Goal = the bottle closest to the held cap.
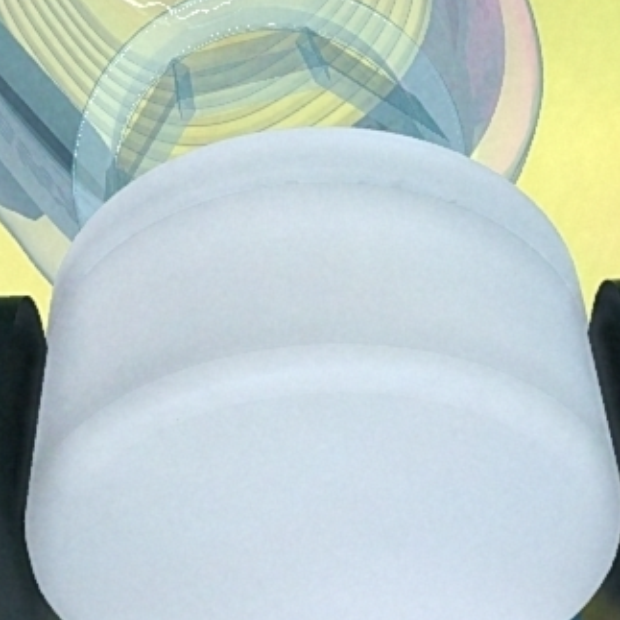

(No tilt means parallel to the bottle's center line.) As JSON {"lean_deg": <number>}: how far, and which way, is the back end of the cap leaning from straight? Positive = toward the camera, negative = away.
{"lean_deg": -21}
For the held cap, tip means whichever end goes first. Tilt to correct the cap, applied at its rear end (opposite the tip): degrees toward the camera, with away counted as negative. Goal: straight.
21°
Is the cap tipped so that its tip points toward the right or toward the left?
Its tip points toward the right.
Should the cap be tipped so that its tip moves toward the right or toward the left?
Its tip should move toward the left.
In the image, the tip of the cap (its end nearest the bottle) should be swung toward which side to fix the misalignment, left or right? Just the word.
left
